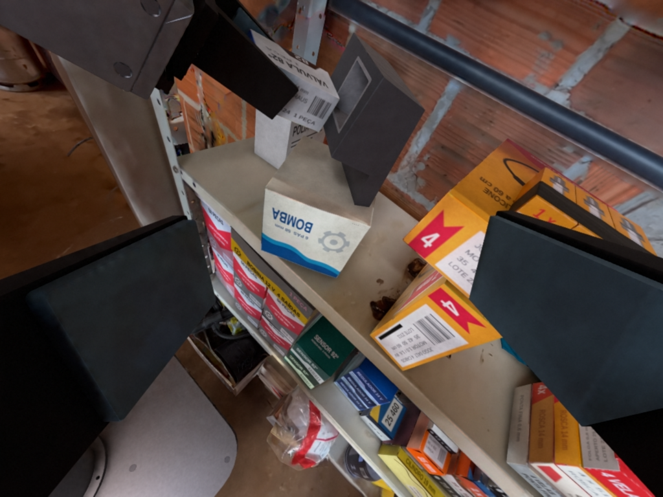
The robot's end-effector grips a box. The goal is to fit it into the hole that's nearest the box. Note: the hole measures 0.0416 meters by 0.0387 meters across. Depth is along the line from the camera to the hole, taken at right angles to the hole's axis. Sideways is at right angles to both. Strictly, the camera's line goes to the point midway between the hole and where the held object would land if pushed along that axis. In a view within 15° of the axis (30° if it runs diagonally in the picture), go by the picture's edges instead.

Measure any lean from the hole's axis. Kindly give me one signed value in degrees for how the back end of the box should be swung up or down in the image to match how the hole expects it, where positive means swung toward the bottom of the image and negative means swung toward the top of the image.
-3°
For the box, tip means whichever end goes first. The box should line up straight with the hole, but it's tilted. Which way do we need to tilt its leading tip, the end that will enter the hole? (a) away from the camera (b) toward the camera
b
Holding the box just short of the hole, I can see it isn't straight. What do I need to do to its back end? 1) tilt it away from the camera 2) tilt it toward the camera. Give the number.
1
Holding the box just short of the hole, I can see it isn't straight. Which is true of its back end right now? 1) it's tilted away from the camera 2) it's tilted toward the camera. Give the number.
2
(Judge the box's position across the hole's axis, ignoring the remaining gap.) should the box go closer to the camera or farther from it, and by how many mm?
closer to the camera, 24.6 mm
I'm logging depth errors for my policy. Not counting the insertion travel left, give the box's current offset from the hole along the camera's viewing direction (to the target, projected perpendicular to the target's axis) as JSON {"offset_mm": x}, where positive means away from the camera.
{"offset_mm": 24.6}
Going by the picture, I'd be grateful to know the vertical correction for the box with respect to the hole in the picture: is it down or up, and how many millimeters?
Up, 15.3 mm
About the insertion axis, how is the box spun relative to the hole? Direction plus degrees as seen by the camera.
CW 5°
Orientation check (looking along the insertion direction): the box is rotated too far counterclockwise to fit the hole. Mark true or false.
False
